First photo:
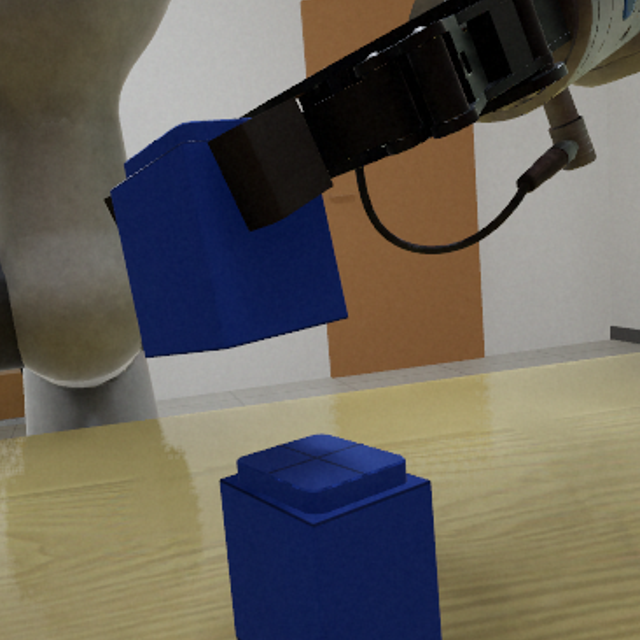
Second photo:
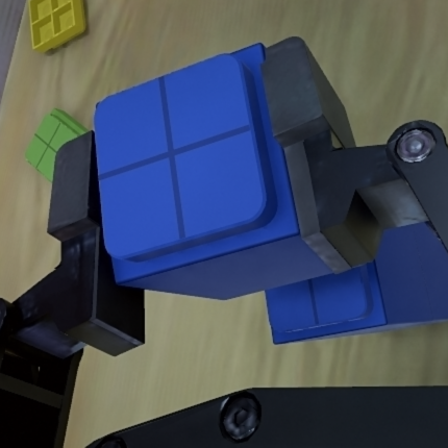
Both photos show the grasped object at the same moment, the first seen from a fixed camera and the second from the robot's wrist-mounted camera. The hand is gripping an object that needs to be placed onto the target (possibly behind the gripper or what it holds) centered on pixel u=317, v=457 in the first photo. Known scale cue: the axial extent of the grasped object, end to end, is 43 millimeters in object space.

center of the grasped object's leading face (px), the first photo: (242, 339)
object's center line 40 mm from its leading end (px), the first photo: (202, 155)
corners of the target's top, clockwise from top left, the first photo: (229, 458), (321, 430), (413, 457), (311, 492)
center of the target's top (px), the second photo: (308, 270)
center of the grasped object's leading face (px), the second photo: (277, 208)
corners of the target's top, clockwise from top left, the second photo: (254, 229), (347, 204), (369, 317), (269, 335)
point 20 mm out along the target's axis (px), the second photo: (267, 266)
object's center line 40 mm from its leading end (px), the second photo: (182, 159)
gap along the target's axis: 0.0269 m
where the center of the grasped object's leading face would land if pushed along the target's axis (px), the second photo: (331, 221)
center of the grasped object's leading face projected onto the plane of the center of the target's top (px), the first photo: (254, 459)
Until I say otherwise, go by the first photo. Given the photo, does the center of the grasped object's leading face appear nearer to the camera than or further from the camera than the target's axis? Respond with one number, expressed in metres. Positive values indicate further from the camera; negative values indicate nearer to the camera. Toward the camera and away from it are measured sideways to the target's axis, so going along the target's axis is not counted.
+0.0004
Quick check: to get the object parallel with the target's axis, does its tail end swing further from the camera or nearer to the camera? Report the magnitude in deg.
nearer, 5.6°
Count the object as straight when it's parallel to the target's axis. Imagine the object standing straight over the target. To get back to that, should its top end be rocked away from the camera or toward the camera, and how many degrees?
Toward the camera, 5.6 degrees.
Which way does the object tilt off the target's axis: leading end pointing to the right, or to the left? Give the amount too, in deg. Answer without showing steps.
right, 6.6°
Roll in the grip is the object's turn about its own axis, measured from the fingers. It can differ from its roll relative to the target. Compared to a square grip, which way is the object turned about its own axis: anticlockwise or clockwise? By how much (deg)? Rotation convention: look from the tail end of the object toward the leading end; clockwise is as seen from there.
clockwise, 5.9°
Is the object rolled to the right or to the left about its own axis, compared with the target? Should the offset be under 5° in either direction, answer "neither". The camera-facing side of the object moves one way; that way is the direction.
neither
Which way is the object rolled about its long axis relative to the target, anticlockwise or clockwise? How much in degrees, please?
anticlockwise, 2.8°
